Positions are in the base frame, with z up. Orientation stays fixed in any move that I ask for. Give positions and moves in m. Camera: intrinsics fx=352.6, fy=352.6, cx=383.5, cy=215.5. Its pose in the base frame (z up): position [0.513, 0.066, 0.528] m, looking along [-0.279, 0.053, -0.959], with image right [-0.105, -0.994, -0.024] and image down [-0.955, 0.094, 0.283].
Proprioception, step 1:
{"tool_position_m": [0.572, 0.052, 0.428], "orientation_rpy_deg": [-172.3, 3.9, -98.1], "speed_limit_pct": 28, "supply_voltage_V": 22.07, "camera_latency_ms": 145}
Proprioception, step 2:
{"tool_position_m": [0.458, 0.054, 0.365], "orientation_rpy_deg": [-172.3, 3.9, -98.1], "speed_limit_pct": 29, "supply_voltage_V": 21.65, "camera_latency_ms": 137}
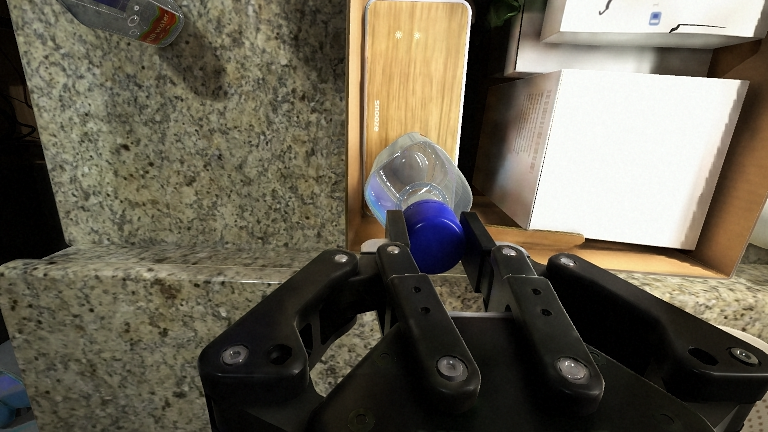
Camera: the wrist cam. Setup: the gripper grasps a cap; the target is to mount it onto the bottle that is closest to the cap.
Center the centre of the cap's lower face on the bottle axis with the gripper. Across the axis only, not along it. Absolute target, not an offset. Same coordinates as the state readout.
[0.458, 0.054, 0.365]
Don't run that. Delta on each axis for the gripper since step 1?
[-0.114, 0.002, -0.063]
